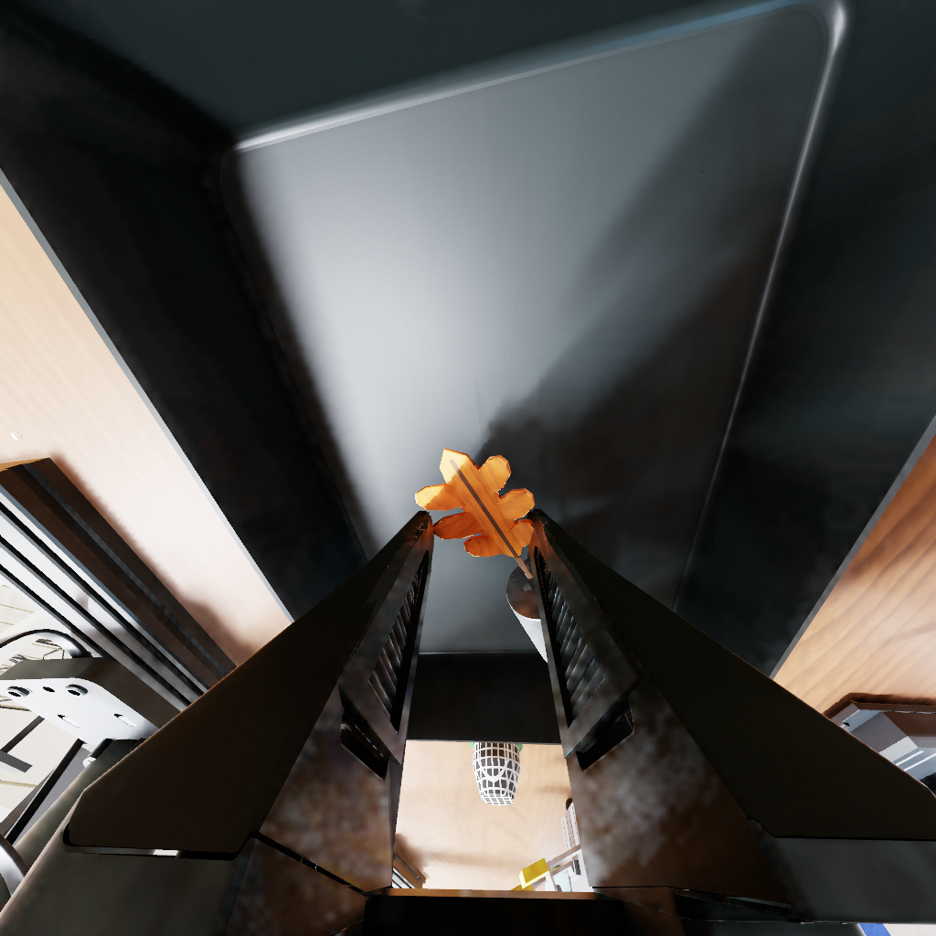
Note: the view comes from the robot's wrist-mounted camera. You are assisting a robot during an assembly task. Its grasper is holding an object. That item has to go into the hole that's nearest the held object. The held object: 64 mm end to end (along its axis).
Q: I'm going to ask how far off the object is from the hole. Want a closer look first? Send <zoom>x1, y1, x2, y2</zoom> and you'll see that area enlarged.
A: <zoom>460, 460, 630, 630</zoom>
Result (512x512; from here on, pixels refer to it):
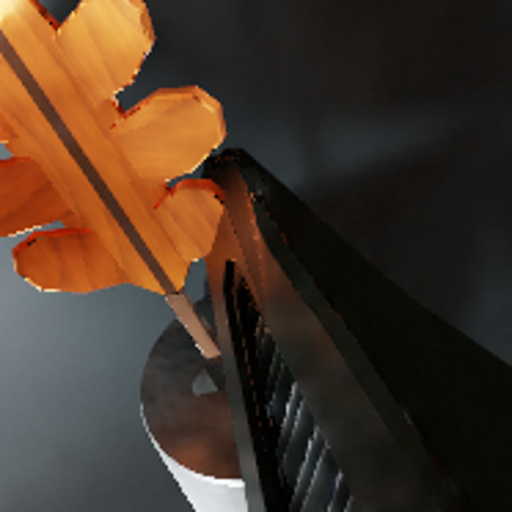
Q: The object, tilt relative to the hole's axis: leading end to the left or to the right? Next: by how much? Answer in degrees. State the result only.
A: right, 4 deg
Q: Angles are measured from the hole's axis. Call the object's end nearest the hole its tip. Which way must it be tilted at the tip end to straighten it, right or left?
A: left
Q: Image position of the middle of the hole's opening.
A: (245, 370)
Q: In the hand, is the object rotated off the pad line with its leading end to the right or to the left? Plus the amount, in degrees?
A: right, 29 deg
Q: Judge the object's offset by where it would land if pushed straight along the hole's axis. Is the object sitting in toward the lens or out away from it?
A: out
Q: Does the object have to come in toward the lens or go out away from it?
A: in
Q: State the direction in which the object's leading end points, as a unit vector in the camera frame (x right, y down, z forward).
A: [0.50, 0.76, 0.40]
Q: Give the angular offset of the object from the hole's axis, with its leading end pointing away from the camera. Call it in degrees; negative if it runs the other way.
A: 2
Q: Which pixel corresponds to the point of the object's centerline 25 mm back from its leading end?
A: (129, 226)
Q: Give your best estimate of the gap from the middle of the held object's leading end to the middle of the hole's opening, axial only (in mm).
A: 0.8 mm
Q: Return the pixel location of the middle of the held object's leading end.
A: (214, 351)
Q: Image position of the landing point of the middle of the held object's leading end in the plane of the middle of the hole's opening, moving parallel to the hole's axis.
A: (216, 355)
